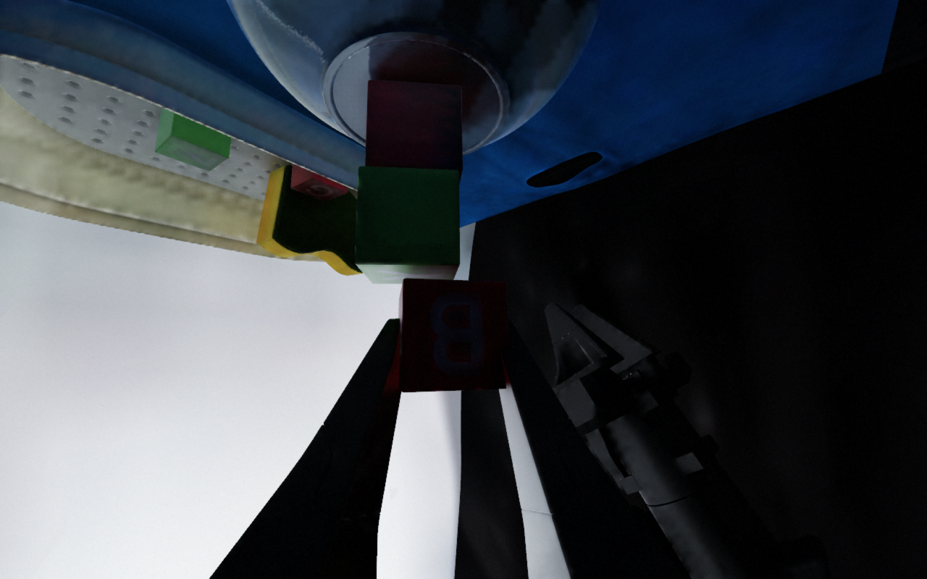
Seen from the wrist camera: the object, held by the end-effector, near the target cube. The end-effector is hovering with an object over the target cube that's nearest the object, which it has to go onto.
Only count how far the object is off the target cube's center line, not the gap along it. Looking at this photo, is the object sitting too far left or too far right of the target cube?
It's sitting too far right.

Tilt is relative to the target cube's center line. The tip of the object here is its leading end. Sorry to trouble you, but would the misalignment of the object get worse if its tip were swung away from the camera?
Yes

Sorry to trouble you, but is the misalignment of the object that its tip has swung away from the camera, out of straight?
Yes
